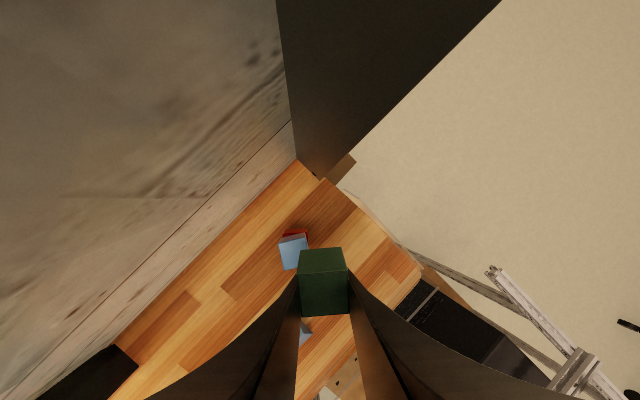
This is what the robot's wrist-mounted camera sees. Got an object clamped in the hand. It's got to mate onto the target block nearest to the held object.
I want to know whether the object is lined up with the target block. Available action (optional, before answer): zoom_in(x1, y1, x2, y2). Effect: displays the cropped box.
zoom_in(240, 190, 380, 330)
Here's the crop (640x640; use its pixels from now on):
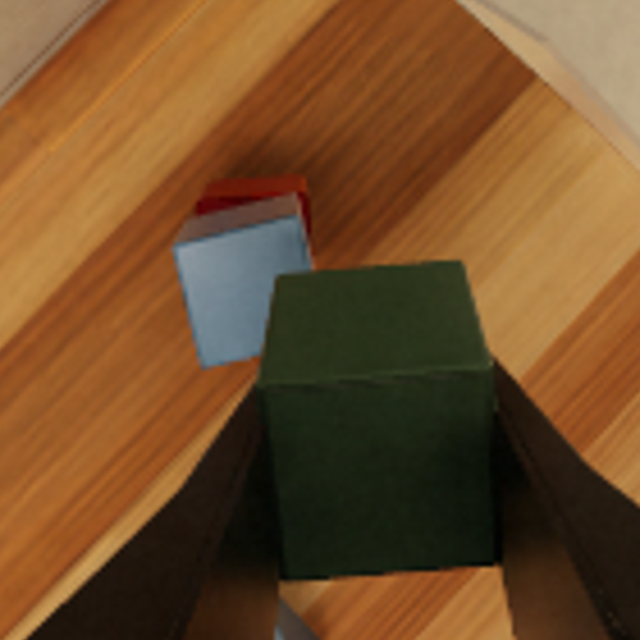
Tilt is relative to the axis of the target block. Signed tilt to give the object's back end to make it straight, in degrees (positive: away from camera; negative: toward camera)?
-12°
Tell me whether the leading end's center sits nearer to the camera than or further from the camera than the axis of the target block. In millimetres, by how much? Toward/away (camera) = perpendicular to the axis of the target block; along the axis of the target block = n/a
Nearer, 6.8 mm
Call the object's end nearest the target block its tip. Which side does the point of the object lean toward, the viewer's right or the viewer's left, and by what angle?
The viewer's right, 5°
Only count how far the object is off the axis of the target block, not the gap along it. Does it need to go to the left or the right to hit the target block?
left
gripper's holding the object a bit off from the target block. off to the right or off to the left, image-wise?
to the right
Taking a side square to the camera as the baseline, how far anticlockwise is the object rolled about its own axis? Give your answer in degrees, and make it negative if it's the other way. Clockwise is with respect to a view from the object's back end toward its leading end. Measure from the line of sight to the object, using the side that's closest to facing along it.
+2
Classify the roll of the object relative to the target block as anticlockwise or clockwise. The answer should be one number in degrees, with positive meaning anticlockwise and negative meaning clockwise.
-8
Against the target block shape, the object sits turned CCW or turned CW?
CW
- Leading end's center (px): (376, 348)
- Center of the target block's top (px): (249, 292)
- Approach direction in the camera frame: [-0.10, 0.00, 1.00]
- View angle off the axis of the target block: 16°
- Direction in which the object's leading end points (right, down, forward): [-0.02, -0.22, 0.98]
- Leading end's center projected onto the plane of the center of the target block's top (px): (347, 253)
